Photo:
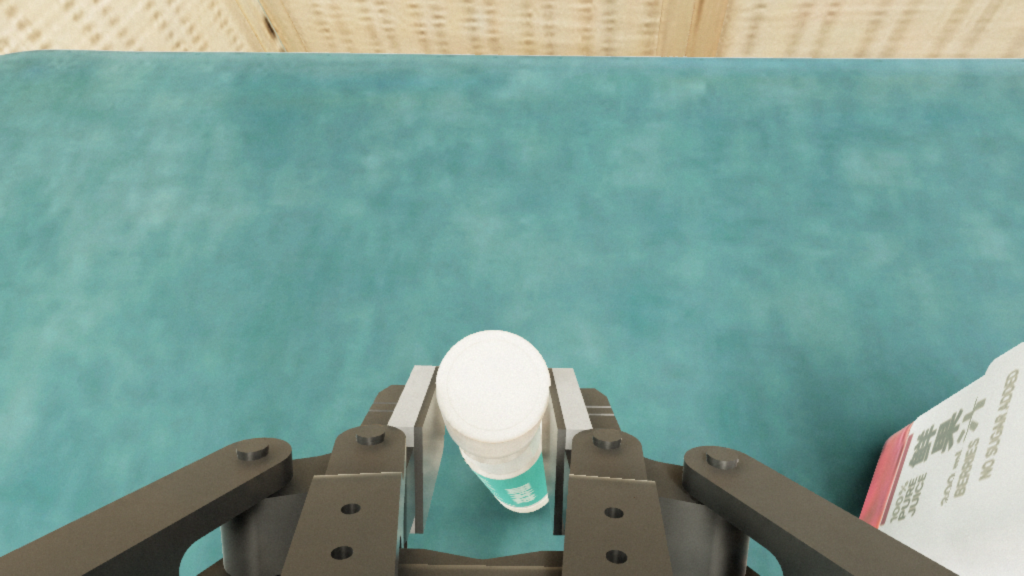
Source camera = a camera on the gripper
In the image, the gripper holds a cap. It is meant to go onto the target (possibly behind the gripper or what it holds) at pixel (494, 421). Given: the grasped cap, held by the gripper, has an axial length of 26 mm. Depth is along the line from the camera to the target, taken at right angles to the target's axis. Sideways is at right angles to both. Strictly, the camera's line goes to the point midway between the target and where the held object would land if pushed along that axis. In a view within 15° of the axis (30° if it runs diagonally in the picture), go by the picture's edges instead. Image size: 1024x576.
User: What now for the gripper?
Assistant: Swing the cap's back end 5° left and 8° away from the camera, pivoting on its lower end. Move the cap 1.1 mm left and 1.6 mm toward the camera. Then slide it straight on.
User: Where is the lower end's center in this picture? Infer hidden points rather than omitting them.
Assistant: (492, 408)
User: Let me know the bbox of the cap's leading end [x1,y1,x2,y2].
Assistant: [442, 360, 542, 459]
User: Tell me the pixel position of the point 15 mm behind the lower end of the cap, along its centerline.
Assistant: (493, 395)
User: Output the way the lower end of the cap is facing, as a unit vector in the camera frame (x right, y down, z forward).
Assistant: [-0.03, 0.38, 0.93]
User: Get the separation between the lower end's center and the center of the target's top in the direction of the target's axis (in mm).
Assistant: 5.0
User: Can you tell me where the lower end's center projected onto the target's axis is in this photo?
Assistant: (491, 416)
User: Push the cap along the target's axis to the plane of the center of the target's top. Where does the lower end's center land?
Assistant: (495, 414)
